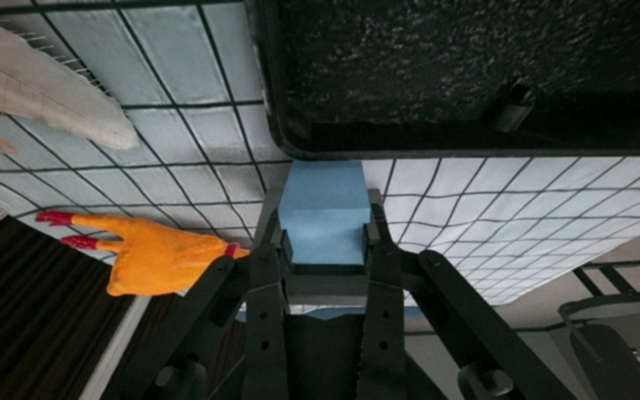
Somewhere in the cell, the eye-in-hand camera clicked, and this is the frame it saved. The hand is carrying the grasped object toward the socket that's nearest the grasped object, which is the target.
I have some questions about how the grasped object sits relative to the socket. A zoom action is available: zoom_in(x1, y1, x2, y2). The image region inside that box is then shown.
zoom_in(270, 140, 430, 300)
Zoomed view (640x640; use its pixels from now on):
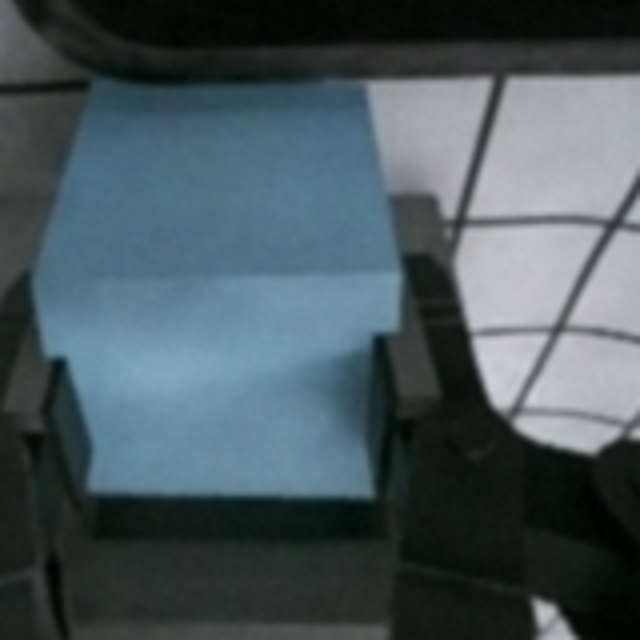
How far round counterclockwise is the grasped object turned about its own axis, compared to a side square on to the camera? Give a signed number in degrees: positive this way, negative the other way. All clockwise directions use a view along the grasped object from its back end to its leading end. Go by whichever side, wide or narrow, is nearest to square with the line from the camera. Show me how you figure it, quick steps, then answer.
Across its leading end, its midline runs from (94, 372) to (371, 373)
Square to the camera, that would run from (93, 378) to (370, 367)
So it's rolled about 4° clockwise
=> -4
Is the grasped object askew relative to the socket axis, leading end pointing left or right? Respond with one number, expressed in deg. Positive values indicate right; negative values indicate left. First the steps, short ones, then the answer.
Leading end at (230, 373)
30 mm back along its center line: (225, 250)
If it were straight, that would be at (232, 269)
The difference has a component of 7.3 px left
At about 6.32 px/mm, that's 7.3 / 6.32 = 1.2 mm
Its back end leans asin(1.2 / 30) = 2° that way, so its leading end points right
=> 2
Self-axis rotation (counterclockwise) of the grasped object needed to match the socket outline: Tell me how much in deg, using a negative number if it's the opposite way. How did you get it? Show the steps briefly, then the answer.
Across its leading end, its midline runs from (94, 372) to (371, 373)
Matched to the socket, that would run from (93, 374) to (370, 371)
So it's rolled about 1° clockwise
=> 1
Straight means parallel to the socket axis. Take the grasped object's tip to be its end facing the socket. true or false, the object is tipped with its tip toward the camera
true
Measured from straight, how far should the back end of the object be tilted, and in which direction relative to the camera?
8°, toward the camera
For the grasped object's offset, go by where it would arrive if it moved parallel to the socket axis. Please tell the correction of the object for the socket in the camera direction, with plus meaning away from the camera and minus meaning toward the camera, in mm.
-2.7 mm
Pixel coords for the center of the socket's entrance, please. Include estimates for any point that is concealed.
(233, 402)
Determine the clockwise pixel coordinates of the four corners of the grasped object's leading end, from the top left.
(112, 278), (358, 277), (388, 499), (70, 493)
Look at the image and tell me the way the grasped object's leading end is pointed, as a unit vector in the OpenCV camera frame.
[0.06, 0.76, 0.65]
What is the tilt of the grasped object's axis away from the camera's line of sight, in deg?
40 deg
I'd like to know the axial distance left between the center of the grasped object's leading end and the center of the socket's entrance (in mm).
6.0 mm
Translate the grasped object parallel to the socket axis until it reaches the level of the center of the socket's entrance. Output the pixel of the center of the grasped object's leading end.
(230, 390)
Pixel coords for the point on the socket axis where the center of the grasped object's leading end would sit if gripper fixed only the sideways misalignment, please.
(233, 385)
